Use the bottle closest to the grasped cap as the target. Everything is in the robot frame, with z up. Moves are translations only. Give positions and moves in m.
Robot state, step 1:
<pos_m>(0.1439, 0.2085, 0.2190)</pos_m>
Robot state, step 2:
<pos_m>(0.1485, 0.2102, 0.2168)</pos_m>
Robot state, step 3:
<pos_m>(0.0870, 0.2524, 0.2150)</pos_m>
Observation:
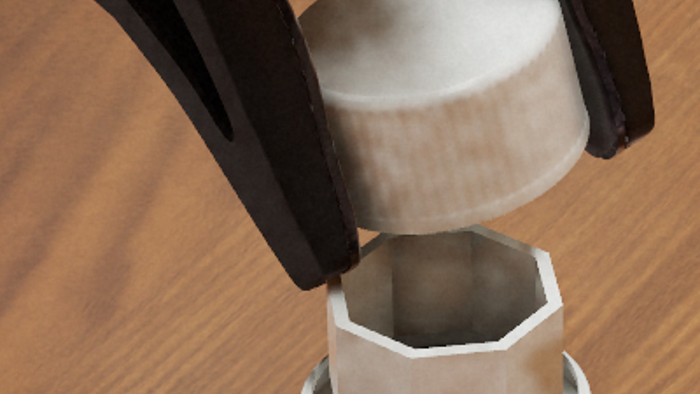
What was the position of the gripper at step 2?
(0.1485, 0.2102, 0.2168)
